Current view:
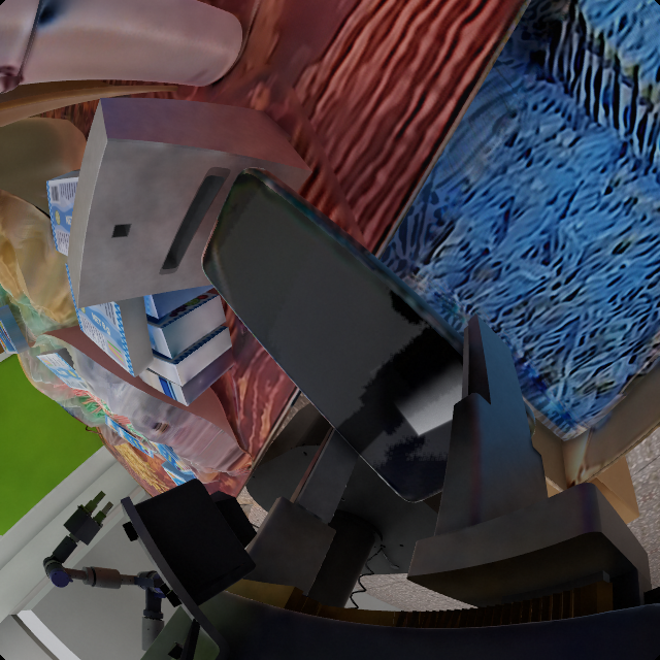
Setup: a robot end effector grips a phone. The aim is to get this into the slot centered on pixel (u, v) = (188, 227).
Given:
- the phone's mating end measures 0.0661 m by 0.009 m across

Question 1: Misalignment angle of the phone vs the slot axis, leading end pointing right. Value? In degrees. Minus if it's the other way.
-13
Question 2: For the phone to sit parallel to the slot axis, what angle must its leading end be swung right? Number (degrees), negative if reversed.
13
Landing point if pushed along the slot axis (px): [214, 202]
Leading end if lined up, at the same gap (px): [195, 241]
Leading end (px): [222, 216]
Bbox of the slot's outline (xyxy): [161, 174, 226, 269]
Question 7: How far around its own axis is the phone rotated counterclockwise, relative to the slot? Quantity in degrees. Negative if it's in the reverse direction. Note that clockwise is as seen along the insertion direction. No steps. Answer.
1
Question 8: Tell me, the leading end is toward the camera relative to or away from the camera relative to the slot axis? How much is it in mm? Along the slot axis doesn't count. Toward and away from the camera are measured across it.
Toward, 8.2 mm
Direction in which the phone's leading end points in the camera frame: [-0.70, -0.71, 0.08]
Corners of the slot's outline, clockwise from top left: [207, 174], [226, 177], [177, 268], [161, 269]
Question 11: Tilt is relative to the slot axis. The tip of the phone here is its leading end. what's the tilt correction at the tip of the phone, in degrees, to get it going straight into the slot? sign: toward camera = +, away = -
-2°
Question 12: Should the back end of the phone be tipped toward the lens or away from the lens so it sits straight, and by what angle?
Toward the lens, 2°
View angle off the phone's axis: 57 degrees
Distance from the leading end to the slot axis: 19.0 mm
